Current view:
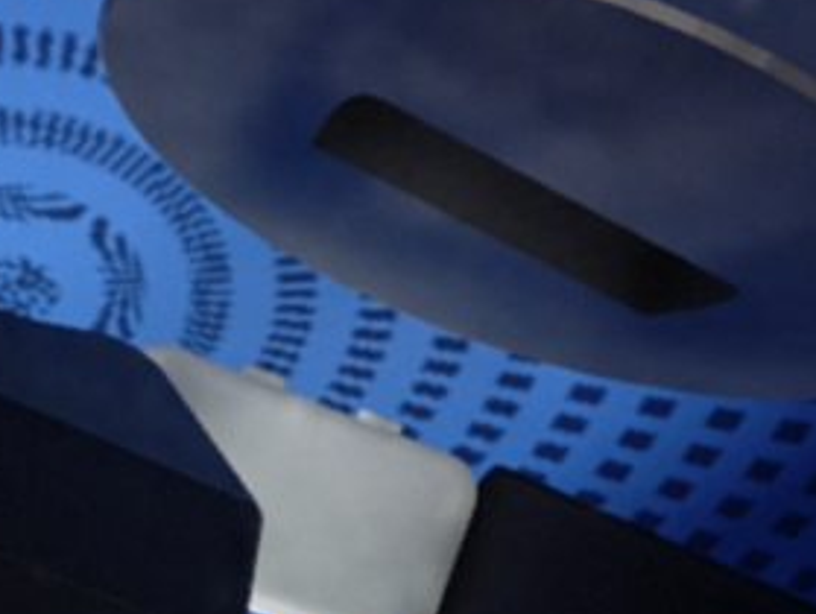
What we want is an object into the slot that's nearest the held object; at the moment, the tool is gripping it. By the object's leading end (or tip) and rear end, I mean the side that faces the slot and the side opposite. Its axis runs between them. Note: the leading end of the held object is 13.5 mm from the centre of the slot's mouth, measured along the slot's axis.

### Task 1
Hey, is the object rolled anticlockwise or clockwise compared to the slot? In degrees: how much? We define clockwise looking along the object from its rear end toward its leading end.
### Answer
anticlockwise, 17°

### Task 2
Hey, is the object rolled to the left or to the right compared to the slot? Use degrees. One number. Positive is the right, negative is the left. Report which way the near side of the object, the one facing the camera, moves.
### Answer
-17

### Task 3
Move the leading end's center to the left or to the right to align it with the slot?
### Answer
right

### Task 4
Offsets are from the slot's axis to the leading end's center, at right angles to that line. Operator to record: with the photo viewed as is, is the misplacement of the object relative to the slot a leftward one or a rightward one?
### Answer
Leftward

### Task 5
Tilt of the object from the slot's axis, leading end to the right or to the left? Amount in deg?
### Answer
right, 1°

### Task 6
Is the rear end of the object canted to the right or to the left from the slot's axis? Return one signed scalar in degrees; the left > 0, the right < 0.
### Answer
+1

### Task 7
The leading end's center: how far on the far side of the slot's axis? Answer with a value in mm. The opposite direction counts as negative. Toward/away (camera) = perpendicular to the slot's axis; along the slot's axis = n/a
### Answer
+7.7

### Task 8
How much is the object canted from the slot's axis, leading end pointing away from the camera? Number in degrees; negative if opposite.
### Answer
0

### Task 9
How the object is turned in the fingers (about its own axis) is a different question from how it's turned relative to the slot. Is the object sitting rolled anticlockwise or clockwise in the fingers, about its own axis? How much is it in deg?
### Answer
anticlockwise, 12°

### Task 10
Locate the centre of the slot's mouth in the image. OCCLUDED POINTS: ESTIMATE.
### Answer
(523, 215)

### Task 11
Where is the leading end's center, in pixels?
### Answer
(316, 393)

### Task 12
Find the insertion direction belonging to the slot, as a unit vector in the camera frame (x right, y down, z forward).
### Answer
[0.32, -0.91, 0.27]

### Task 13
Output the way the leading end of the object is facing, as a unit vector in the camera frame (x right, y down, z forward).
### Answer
[0.34, -0.90, 0.27]

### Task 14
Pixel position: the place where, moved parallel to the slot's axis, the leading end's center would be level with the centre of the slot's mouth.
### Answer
(385, 211)

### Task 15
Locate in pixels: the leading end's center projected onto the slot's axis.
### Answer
(454, 410)

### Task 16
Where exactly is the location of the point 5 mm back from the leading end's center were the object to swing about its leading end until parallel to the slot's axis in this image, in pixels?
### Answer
(290, 464)
